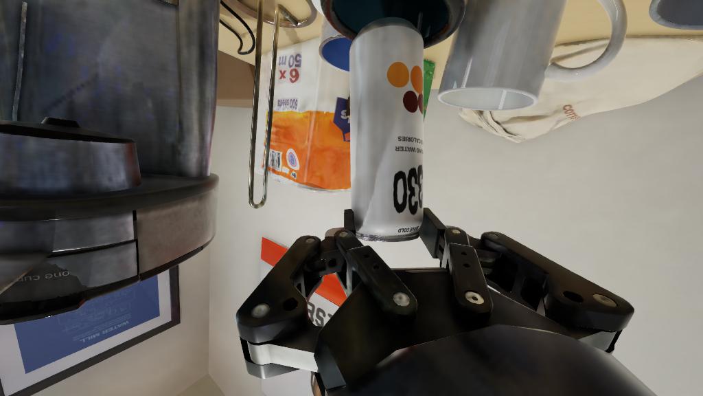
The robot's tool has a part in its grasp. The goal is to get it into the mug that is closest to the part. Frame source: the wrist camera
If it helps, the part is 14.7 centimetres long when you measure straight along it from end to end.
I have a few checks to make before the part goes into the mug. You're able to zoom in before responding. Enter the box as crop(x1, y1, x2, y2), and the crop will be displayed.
crop(180, 0, 560, 380)
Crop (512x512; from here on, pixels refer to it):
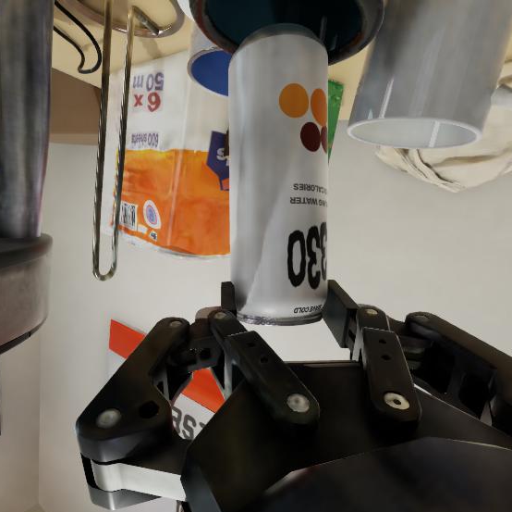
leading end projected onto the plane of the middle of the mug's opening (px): (281,24)
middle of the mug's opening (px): (280,28)
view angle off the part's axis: 56 degrees
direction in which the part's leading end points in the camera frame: [-0.02, -1.00, -0.02]
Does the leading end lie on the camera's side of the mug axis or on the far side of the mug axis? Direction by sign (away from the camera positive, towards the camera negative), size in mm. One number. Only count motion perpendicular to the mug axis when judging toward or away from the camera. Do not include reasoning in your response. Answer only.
-3.8
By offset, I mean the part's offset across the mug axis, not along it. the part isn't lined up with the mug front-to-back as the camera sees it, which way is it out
forward, toward the camera
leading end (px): (276,54)
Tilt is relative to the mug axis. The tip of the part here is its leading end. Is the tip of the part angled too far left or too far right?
Too far left
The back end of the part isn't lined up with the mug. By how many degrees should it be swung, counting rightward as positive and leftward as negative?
-11°
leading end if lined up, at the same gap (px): (275,57)
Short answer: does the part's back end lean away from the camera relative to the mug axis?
no
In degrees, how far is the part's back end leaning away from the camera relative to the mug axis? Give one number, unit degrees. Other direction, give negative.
-11
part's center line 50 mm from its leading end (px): (278,144)
